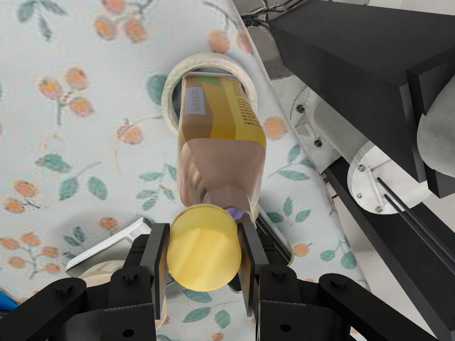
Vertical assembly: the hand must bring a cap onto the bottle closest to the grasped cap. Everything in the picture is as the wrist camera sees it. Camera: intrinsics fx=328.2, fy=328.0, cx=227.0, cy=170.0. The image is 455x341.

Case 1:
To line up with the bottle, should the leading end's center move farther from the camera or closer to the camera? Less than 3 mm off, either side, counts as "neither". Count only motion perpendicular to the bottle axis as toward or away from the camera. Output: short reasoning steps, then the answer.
Leading end at [203, 236], bottle at [229, 227]
Gap along the axis ≈ 5.6 mm
Pushed straight on, it lands at [203, 228]
Its miss has a component of 2.0 px closer to the camera
Scale that way ≈ 1.61 px/mm
Offset = 2.0 / 1.61 = 1.2 mm
Answer: neither
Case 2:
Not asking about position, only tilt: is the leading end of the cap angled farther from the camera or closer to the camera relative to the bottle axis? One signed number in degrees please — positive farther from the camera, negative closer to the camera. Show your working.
Leading end at [203, 236]
20 mm back along its center line: [204, 257]
If it were straight, that would be at [205, 268]
The difference has a component of 9.4 px closer to the camera
At about 1.77 px/mm, that's 9.4 / 1.77 = 5.3 mm
Its back end leans asin(5.3 / 20) = 15° that way, so its leading end points farther from the camera
Answer: 15
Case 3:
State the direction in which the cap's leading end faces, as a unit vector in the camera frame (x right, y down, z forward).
[-0.08, -0.24, 0.97]
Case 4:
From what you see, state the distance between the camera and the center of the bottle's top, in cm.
16.3 cm
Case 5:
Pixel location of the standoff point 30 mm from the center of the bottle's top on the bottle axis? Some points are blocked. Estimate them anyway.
[237, 274]
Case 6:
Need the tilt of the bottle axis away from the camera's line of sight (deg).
40 degrees
